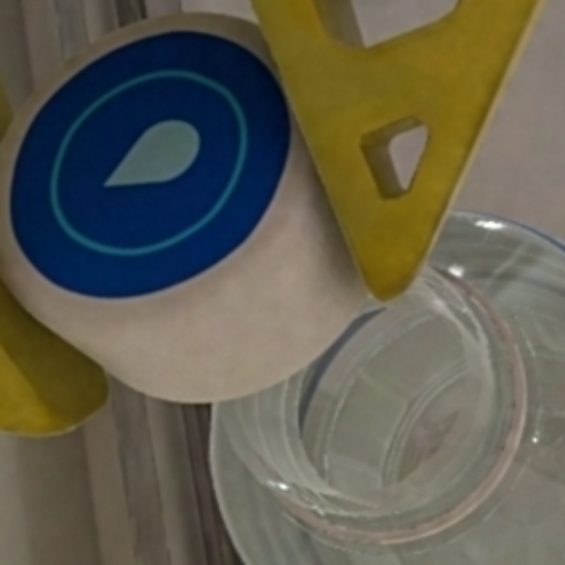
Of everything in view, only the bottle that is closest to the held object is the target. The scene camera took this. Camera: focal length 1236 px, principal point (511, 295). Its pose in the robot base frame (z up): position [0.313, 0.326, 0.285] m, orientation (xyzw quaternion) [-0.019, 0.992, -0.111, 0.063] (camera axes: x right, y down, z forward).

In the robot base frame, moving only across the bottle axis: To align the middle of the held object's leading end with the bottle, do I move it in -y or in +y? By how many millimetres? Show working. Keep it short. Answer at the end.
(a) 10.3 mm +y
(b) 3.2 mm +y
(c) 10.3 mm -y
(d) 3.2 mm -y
Move right ≈ 9.1 mm, along [-1.00, -0.05, 0.00]
Move down in the image ≈ 10.8 mm, along [-0.05, 1.00, 0.00]
y: 9.1 × -0.05 + 10.8 × 1.0 = 10.3 mm
Answer: a
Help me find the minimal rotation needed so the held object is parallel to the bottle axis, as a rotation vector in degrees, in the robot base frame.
[-11, -6, 0]
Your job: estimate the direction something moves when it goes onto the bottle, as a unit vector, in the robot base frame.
[0.00, 0.00, -1.00]
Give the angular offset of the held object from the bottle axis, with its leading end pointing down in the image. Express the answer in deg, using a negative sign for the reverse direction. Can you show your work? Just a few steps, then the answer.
Leading end at (227, 242)
10 mm back along its center line: (177, 190)
If it were straight, that would be at (186, 211)
The difference has a component of 21.7 px up in the image
At about 11.45 px/mm, that's 21.7 / 11.45 = 1.9 mm
Its rear end leans asin(1.9 / 10) = 11° that way, so its leading end points down in the image
Answer: 11
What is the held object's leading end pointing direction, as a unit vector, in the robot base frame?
[-0.11, 0.18, -0.98]
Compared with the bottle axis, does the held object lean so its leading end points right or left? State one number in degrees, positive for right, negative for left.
6
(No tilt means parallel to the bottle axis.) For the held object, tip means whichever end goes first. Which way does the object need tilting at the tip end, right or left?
Left
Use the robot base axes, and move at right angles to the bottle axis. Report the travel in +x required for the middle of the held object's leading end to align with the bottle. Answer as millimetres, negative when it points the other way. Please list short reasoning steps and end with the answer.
Move right ≈ 9.1 mm, along [-1.00, -0.05, 0.00]
Move down in the image ≈ 10.8 mm, along [-0.05, 1.00, 0.00]
x: 9.1 × -1.0 + 10.8 × -0.05 = -9.6 mm
Answer: -9.6
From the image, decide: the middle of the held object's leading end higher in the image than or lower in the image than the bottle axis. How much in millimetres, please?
Higher, 10.8 mm
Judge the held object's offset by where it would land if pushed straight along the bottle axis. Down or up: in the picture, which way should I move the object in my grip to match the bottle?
down
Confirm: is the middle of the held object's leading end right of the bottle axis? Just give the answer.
No
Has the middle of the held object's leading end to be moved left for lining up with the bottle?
No
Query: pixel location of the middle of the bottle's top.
(347, 374)
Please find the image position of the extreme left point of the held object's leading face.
(74, 255)
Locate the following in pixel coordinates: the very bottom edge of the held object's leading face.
(203, 403)
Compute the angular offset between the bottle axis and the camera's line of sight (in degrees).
17°
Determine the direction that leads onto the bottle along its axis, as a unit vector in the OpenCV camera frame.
[0.12, 0.22, 0.97]
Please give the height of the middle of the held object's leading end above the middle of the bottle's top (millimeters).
9.3 mm
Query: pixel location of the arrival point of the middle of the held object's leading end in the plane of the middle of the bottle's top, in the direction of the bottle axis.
(260, 267)
